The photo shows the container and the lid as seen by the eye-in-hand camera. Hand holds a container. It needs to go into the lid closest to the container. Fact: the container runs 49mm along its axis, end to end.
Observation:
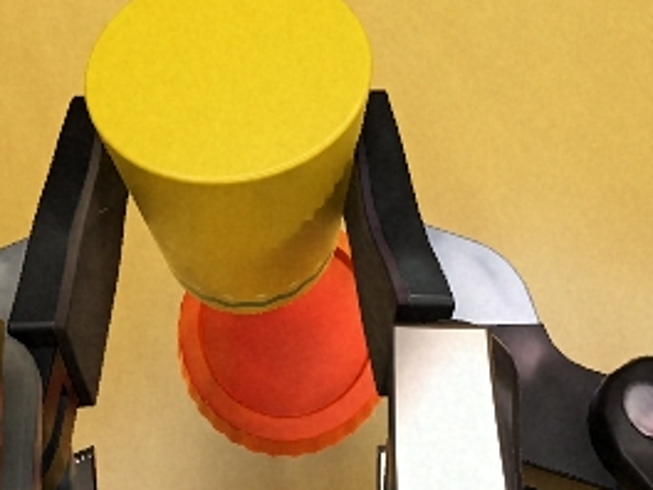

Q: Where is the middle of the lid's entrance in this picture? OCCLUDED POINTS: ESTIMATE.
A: [287, 314]
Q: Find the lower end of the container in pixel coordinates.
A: [250, 223]
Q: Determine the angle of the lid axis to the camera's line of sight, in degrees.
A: 21 deg
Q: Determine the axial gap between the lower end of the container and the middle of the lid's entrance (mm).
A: 31 mm
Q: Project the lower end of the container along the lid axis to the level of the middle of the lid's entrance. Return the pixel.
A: [256, 291]
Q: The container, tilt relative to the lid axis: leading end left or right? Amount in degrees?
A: right, 1 deg
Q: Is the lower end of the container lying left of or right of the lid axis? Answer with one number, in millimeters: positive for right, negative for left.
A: -7
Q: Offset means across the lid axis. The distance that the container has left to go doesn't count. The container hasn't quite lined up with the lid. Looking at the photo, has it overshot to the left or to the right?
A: It has overshot to the left.
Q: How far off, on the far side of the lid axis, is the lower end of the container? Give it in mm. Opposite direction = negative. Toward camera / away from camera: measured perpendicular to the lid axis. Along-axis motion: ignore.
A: 5
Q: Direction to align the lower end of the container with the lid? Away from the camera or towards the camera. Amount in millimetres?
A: towards, 5 mm
